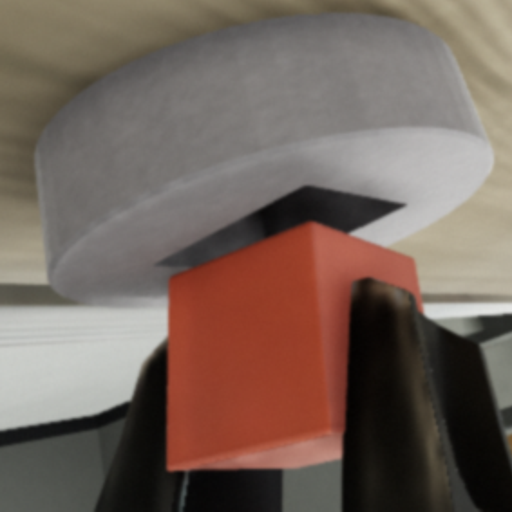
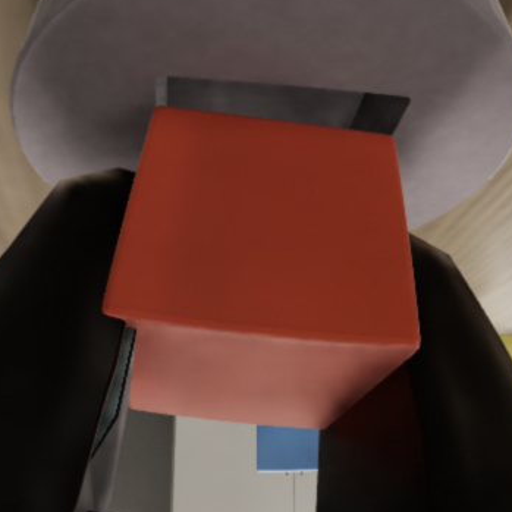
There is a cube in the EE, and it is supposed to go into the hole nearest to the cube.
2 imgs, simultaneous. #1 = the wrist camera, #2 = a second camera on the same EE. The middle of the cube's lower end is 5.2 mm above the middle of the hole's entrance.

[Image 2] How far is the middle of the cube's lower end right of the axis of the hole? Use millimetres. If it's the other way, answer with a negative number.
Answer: -1.1
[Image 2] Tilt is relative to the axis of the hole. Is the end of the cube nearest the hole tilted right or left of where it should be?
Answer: right
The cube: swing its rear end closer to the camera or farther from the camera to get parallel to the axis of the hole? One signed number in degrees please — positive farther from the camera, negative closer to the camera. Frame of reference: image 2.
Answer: 10
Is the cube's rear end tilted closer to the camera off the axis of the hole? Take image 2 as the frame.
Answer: Yes
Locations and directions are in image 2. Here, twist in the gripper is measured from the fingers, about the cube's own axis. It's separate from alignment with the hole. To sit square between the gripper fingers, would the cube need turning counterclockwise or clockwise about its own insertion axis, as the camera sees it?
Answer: Clockwise
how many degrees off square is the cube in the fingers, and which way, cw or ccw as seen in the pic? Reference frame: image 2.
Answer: 6° ccw
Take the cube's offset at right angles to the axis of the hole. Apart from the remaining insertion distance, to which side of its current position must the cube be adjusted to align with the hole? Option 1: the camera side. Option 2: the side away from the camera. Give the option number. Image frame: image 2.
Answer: 1
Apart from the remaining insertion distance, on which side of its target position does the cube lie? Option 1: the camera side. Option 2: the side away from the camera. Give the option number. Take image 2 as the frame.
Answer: 2
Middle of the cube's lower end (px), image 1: (296, 266)
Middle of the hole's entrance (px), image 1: (287, 233)
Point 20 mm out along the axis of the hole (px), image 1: (318, 356)
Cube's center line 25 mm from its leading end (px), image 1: (309, 431)
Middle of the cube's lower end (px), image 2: (262, 193)
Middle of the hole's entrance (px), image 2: (269, 156)
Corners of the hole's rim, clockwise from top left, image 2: (155, 75), (412, 97), (348, 213), (160, 202)
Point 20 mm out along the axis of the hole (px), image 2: (272, 292)
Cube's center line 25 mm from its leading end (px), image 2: (249, 364)
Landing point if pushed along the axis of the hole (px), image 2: (262, 162)
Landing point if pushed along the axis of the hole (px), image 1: (288, 236)
